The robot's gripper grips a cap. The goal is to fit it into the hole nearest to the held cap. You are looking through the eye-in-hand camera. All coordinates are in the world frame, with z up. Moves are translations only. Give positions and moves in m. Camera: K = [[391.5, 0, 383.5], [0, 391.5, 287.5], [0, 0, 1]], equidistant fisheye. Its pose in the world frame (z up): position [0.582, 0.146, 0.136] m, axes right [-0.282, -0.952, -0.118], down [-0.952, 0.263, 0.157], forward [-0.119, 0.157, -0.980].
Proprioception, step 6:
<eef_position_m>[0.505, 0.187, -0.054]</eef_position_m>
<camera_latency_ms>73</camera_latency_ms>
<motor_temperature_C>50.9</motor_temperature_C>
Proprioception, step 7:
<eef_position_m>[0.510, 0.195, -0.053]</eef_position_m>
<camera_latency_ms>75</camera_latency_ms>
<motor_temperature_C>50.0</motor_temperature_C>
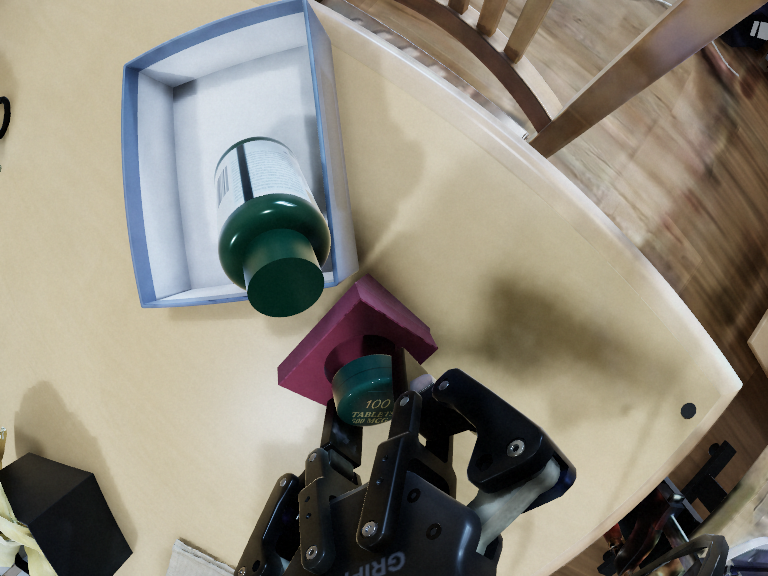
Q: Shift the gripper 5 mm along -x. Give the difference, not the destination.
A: [-0.005, 0.000, 0.000]
